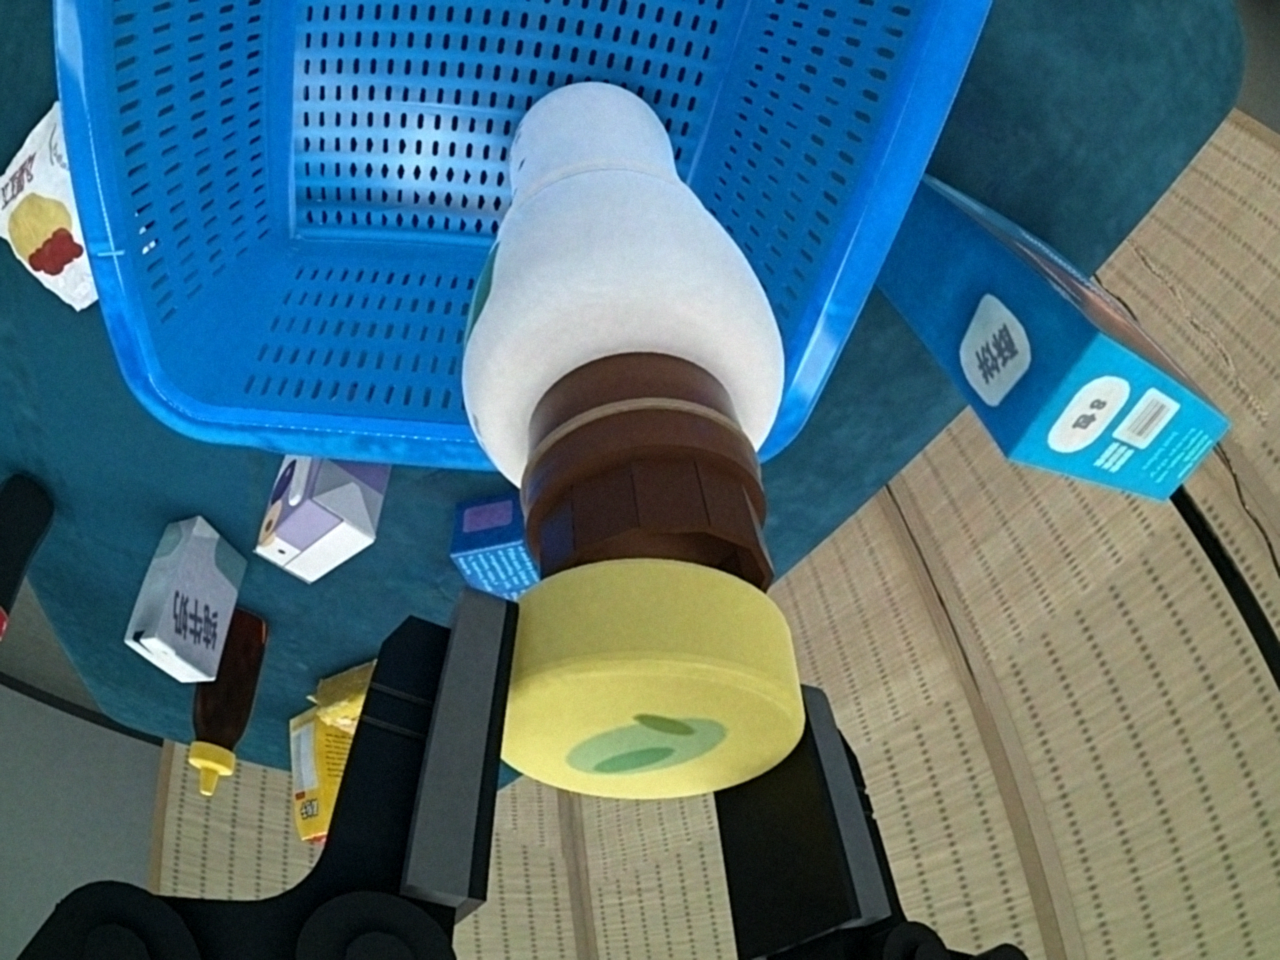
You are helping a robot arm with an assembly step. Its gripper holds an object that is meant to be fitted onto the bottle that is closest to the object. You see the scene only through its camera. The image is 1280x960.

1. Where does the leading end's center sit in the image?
x=642, y=651

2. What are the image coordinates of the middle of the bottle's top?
x=658, y=598

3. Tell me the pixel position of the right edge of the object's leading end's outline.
x=788, y=640

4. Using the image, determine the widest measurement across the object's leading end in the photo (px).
292 px

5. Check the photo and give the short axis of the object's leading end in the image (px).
164 px

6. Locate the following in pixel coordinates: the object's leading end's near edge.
x=628, y=552

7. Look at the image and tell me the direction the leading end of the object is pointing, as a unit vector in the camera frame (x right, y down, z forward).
[0.00, -0.65, 0.76]

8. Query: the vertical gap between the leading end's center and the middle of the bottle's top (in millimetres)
8 mm

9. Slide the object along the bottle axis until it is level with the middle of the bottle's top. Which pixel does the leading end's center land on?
x=636, y=600

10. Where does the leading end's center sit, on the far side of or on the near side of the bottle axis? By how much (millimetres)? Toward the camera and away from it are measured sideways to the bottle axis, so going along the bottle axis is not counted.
0 mm

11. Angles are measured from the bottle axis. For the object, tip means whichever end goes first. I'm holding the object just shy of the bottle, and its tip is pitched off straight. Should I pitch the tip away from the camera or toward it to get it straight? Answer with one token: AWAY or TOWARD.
TOWARD

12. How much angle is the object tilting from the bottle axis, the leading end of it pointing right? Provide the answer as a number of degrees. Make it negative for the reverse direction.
6.1
